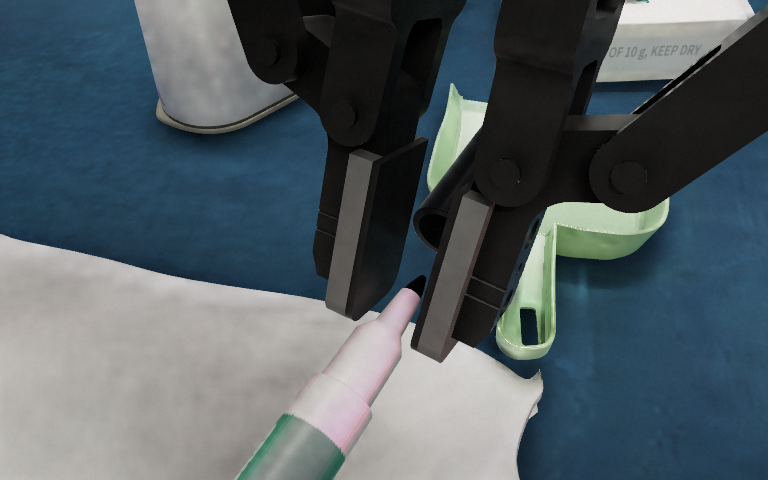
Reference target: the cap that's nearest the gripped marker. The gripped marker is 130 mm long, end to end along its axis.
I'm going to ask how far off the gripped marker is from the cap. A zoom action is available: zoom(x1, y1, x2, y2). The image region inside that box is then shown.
zoom(290, 200, 510, 420)
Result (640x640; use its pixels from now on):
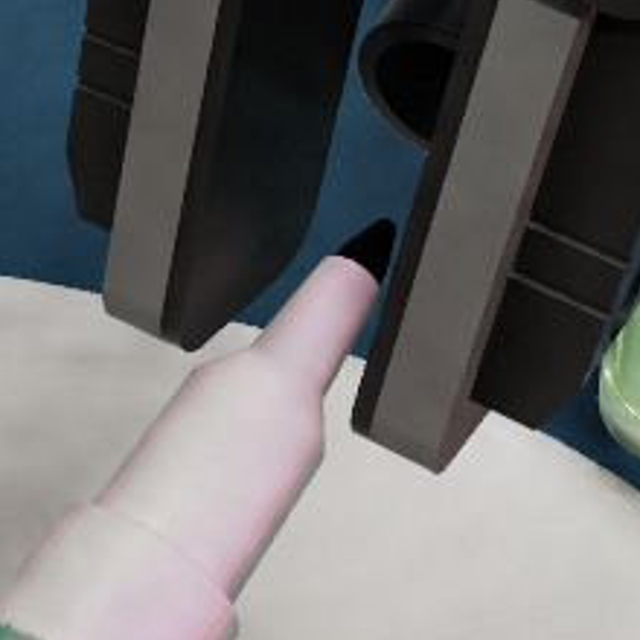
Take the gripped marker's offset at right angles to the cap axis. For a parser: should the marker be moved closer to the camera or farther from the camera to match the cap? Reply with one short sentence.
It should be moved closer to the camera.
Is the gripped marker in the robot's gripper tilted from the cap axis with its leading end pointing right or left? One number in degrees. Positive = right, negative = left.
1
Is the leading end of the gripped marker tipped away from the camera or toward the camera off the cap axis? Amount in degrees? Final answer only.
1 degree away
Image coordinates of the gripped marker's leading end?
[388, 225]
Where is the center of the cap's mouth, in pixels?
[444, 99]
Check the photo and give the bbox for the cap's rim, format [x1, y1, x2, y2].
[374, 40, 516, 156]
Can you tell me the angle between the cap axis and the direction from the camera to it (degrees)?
55
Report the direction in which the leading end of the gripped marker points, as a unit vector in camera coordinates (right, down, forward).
[0.51, -0.67, 0.54]
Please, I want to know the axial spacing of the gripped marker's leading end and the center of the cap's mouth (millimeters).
8.8
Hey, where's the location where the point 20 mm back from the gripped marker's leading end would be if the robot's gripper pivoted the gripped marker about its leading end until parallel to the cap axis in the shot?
[258, 422]
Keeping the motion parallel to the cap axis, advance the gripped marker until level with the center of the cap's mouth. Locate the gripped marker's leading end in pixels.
[439, 147]
